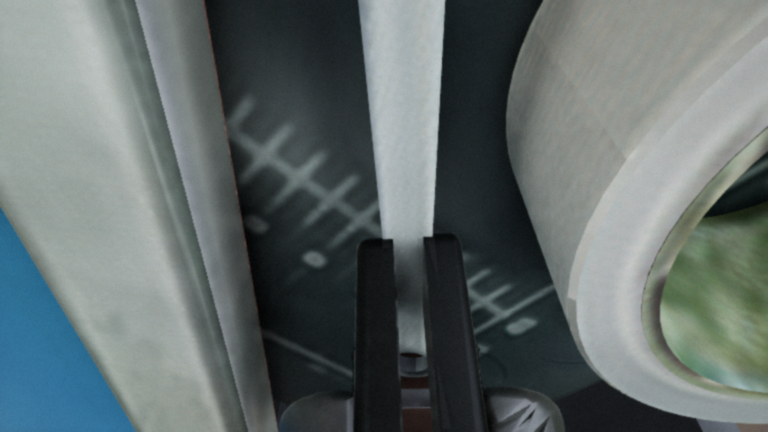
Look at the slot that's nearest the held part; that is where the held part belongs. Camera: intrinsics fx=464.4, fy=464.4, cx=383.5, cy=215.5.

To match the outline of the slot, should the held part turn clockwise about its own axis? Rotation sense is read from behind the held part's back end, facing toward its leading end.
No
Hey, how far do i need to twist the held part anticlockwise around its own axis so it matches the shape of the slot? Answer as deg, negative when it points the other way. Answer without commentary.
6
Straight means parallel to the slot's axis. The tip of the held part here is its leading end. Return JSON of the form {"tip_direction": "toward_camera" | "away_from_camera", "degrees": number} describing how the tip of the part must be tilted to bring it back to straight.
{"tip_direction": "toward_camera", "degrees": 6}
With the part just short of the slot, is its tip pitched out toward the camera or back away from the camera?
Back away from the camera
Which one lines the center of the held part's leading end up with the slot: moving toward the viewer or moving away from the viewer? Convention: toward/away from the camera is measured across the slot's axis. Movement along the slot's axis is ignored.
Toward
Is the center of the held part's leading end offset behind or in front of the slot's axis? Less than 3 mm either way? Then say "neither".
Behind
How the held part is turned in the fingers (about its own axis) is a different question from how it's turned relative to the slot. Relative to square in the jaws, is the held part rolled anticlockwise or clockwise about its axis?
Clockwise
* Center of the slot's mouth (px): [409, 398]
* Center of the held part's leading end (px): [410, 370]
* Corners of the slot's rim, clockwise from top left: [378, 390], [440, 389], [442, 406], [377, 407]
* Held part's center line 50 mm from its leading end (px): [407, 249]
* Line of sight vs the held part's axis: 26 degrees
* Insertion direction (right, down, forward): [0.04, 0.76, 0.64]
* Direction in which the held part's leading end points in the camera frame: [0.05, 0.70, 0.71]
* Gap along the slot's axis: 2.4 mm
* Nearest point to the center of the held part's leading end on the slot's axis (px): [409, 393]
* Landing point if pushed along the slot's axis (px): [410, 374]
